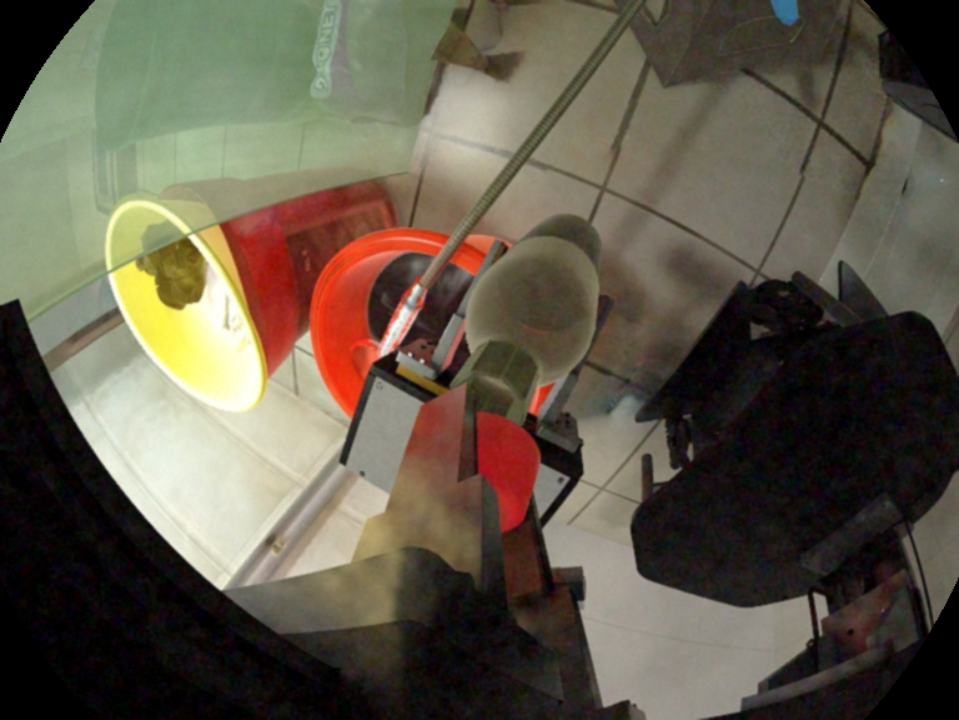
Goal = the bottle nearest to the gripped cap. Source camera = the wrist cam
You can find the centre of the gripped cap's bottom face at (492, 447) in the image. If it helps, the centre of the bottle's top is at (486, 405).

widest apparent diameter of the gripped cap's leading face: 98 px
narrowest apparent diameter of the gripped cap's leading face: 65 px
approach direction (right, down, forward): [0.31, -0.50, 0.81]
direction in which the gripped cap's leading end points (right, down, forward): [0.32, -0.51, 0.80]
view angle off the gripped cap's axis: 48 degrees
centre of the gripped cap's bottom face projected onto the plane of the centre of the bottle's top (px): (498, 431)
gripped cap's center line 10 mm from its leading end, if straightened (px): (482, 470)

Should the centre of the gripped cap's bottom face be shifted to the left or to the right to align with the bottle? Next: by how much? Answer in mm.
left, 7 mm

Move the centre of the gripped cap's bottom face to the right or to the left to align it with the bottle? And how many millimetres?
left, 7 mm

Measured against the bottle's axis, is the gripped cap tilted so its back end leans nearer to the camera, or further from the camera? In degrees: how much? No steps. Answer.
further, 1 degree

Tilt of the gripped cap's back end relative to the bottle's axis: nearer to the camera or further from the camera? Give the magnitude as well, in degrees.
further, 1 degree

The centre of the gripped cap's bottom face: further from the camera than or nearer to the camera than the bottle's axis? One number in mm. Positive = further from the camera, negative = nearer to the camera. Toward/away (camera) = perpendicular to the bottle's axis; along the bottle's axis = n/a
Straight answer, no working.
8

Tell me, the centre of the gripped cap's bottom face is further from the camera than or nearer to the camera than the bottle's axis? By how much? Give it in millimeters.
further, 8 mm
